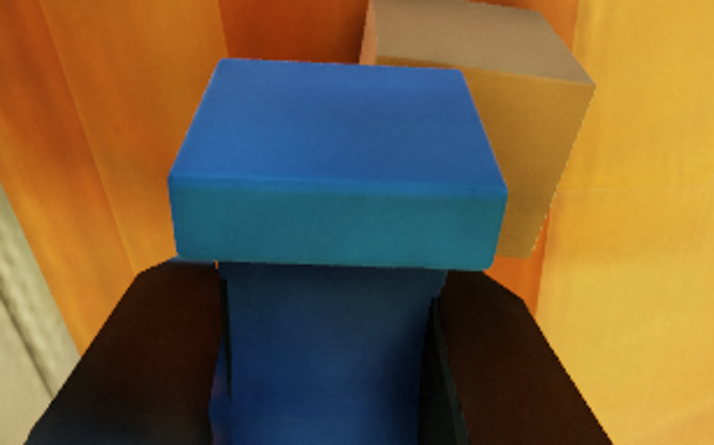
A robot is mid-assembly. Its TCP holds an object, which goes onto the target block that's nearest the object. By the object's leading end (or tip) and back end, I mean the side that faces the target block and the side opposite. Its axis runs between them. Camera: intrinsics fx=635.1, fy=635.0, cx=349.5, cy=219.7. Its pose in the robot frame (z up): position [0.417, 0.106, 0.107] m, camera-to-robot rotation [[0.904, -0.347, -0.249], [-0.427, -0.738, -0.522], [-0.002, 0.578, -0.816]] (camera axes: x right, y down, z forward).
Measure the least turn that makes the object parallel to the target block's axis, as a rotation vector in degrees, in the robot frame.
[1, -1, 0]
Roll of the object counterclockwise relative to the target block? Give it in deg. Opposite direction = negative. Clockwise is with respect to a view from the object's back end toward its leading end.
+5
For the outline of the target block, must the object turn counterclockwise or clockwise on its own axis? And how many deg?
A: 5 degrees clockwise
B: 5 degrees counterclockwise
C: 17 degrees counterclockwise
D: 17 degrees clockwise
A
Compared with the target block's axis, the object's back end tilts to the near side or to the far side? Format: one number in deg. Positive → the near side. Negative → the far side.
+1
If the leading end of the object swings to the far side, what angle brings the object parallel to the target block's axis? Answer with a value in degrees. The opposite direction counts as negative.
-1
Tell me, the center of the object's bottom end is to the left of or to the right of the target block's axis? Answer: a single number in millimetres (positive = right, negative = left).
-19.5
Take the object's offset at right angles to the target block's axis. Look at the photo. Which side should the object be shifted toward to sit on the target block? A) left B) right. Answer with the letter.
B
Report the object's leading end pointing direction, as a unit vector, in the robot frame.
[-0.01, -0.01, -1.00]
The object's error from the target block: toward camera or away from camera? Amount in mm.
Away from camera, 11.1 mm.
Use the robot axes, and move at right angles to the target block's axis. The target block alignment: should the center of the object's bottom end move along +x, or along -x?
+x
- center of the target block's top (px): (461, 168)
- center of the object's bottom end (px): (332, 256)
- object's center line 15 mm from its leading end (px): (330, 328)
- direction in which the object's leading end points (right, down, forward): [-0.01, -0.57, 0.83]
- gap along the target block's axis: 2.8 mm
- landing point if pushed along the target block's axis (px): (332, 245)
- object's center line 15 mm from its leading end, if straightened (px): (329, 329)
